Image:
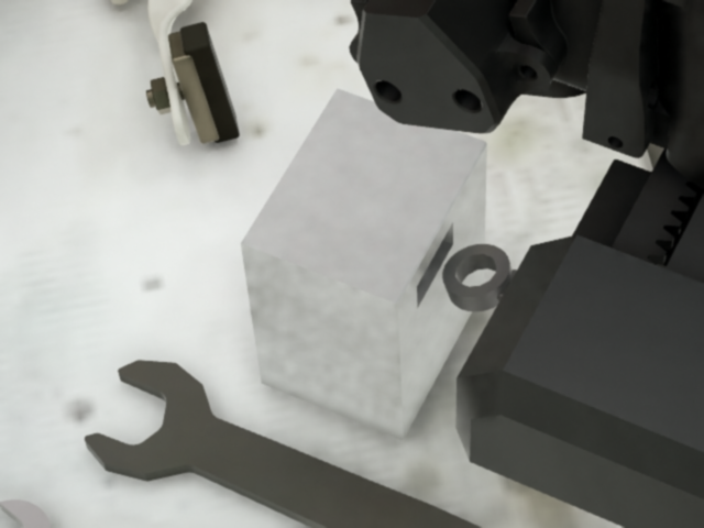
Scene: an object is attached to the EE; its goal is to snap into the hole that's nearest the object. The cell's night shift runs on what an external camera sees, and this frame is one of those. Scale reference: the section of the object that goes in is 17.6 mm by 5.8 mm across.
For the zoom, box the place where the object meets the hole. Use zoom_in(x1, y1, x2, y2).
zoom_in(370, 210, 530, 370)
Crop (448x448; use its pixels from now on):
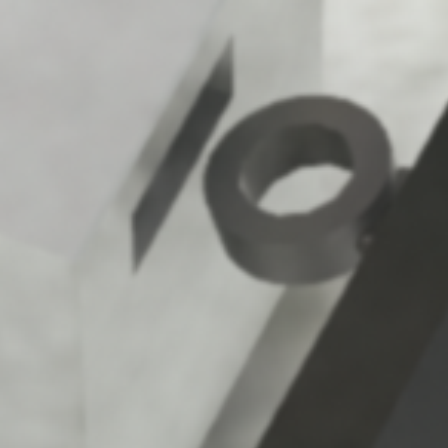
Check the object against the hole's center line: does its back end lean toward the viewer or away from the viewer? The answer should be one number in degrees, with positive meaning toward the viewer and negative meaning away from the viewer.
14
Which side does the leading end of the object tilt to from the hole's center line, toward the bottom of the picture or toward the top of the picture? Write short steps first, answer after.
Leading end at [220, 171]
10 mm back along its center line: [316, 191]
If it were straight, that would be at [320, 209]
The difference has a component of 15.0 px toward the top of the picture
At about 11.07 px/mm, that's 15.0 / 11.07 = 1.4 mm
Its back end leans asin(1.4 / 10) = 8° that way, so its leading end points toward the bottom of the picture
Answer: down
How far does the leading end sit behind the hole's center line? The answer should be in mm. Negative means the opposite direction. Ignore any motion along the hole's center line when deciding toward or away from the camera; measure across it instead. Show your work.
Leading end at [220, 171], hole at [183, 154]
Gap along the axis ≈ 3.9 mm
Pushed straight in, it lands at [181, 156]
Its miss has a component of 0.8 px toward the viewer
Scale that way ≈ 2.62 px/mm
Offset = 0.8 / 2.62 = 0.3 mm
Answer: -0.3
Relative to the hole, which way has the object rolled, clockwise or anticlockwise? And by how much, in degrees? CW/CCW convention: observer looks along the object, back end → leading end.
clockwise, 1°
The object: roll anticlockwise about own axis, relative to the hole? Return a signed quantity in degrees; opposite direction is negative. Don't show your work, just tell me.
-1
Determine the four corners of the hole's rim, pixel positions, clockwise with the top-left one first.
[233, 32], [233, 95], [133, 276], [131, 214]
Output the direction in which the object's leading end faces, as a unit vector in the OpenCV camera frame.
[-0.84, -0.18, 0.50]
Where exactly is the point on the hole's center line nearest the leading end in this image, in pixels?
[222, 169]
